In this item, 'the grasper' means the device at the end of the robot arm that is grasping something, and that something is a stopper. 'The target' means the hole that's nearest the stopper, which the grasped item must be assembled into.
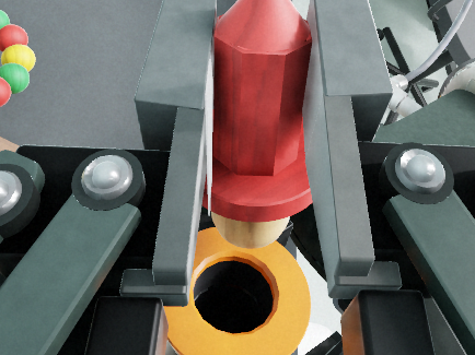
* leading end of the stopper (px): (250, 219)
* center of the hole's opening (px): (234, 289)
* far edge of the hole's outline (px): (244, 254)
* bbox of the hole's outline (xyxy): [192, 253, 276, 332]
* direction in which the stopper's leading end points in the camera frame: [-0.07, 0.84, 0.54]
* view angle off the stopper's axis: 39°
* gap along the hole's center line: 9 mm
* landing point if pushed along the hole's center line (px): (241, 250)
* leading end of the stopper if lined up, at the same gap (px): (243, 258)
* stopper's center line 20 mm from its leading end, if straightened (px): (272, 135)
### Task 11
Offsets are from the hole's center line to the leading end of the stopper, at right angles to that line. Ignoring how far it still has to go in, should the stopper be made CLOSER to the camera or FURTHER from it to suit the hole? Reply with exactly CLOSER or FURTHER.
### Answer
CLOSER
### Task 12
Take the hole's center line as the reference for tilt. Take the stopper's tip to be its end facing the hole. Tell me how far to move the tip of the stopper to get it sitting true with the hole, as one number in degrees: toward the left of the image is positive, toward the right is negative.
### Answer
7°
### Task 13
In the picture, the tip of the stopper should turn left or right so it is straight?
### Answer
left
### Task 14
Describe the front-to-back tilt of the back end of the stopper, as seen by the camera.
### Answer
Leaning toward the camera
